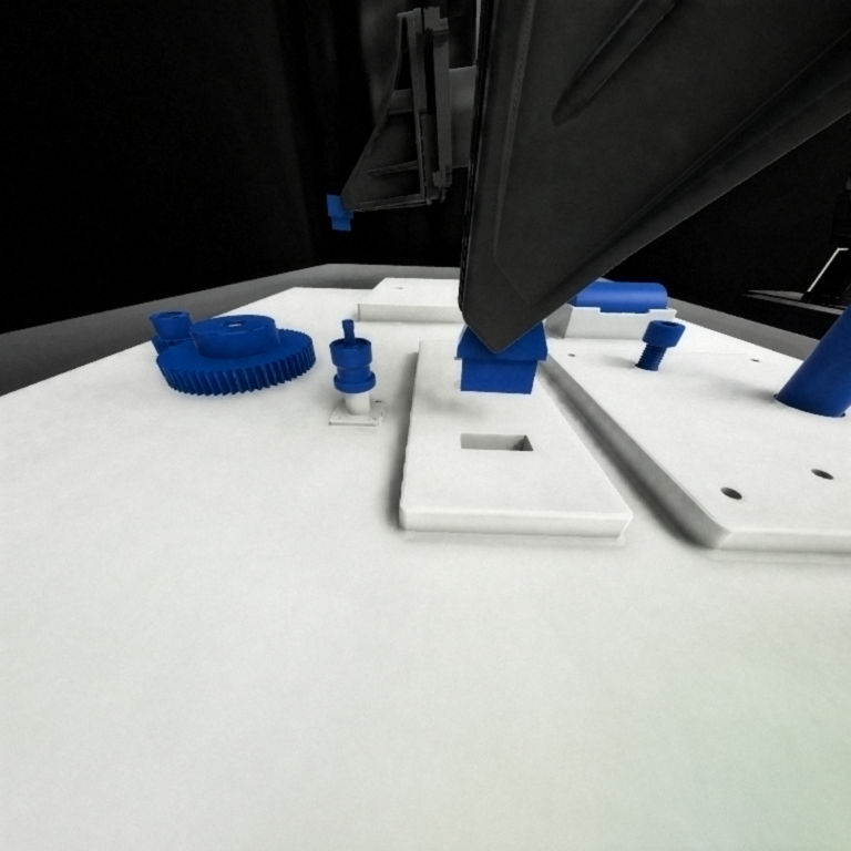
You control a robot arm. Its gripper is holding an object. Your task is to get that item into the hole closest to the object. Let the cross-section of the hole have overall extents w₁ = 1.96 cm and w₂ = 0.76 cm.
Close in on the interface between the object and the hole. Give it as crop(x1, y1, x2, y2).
crop(400, 300, 570, 470)
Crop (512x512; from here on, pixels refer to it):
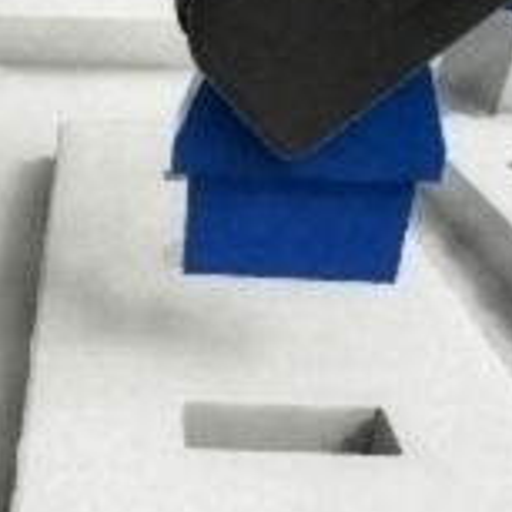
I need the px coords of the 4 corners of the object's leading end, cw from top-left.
[185, 242], [384, 251], [395, 284], [182, 273]
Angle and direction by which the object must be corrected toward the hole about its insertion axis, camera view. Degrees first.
7° counterclockwise
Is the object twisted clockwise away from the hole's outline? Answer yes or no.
Yes
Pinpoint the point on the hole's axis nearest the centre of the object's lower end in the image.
[313, 293]
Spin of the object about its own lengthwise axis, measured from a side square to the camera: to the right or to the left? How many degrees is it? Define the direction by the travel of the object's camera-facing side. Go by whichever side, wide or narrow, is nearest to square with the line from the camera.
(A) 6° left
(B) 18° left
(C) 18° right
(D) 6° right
D
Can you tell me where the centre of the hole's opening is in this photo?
[286, 425]
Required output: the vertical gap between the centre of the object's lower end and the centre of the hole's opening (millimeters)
13.8 mm
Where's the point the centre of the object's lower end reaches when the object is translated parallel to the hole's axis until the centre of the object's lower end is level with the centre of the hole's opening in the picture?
[262, 389]
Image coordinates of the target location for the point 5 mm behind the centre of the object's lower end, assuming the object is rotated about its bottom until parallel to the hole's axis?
[294, 209]
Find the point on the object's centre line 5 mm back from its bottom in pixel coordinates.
[292, 209]
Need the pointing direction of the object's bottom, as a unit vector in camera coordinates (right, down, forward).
[0.02, 0.83, 0.56]
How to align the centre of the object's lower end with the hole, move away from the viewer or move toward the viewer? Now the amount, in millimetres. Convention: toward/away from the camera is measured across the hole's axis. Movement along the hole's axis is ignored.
Toward, 5.2 mm
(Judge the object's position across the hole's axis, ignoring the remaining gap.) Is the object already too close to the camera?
No
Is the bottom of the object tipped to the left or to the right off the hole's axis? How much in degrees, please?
Right, 2°
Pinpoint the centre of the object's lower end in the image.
[285, 262]
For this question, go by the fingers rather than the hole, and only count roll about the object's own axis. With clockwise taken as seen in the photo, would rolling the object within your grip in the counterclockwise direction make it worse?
No
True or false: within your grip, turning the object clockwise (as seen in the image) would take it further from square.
True
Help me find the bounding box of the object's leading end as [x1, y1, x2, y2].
[182, 242, 395, 284]
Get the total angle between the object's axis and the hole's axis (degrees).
2°
